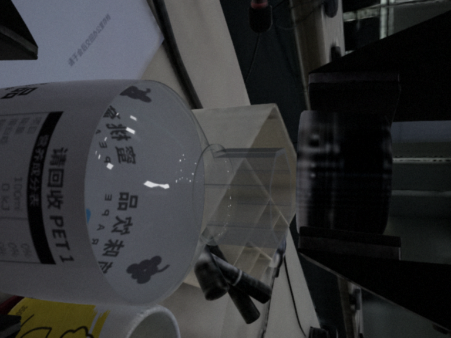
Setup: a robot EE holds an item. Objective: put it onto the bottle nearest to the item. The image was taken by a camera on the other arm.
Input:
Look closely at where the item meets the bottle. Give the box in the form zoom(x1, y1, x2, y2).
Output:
zoom(181, 20, 451, 290)
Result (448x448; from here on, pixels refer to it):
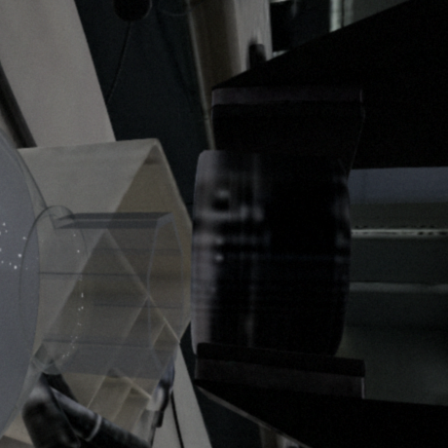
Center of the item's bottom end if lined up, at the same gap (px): (196, 294)
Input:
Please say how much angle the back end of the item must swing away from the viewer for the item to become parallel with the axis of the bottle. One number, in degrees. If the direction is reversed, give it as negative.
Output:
-6
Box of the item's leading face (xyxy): [190, 150, 205, 355]
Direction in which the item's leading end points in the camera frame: [-0.97, -0.03, 0.25]
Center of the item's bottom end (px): (198, 253)
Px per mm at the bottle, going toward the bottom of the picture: 6.4
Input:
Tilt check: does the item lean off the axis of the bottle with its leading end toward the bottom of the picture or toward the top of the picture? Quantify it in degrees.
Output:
1 degree up
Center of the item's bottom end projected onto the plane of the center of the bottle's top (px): (170, 253)
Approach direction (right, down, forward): [-0.93, -0.01, 0.36]
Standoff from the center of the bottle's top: 4 mm
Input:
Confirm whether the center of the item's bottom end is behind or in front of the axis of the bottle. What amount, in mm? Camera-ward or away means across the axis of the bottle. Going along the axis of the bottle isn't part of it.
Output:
2 mm behind
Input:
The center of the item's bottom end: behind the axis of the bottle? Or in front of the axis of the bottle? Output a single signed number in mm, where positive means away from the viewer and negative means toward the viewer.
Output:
2
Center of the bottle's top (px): (167, 293)
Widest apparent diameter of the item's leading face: 204 px
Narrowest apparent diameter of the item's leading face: 14 px
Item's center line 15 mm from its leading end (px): (299, 256)
